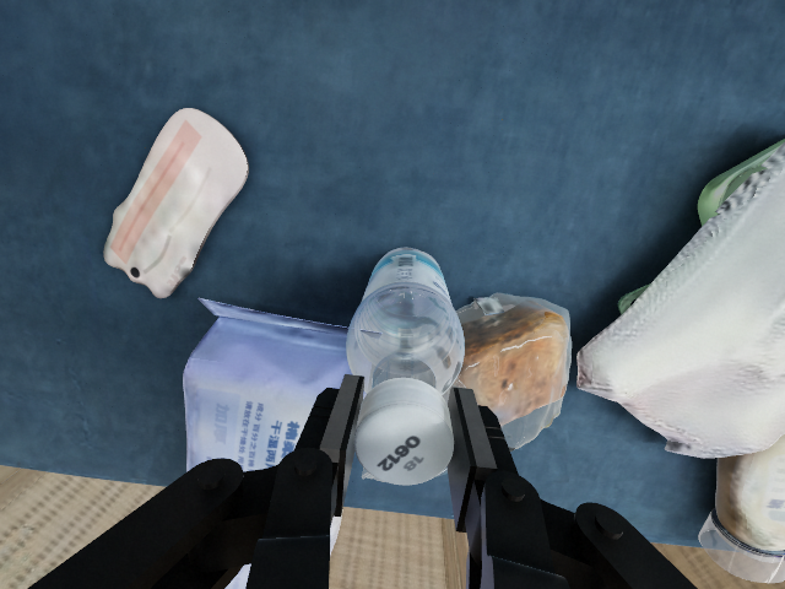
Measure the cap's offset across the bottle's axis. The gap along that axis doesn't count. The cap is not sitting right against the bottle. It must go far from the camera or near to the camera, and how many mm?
Far from the camera, by 2 mm.
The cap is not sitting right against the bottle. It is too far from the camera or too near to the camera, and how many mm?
Too near to the camera, by 2 mm.
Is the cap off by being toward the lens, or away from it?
Toward the lens, 2 mm.
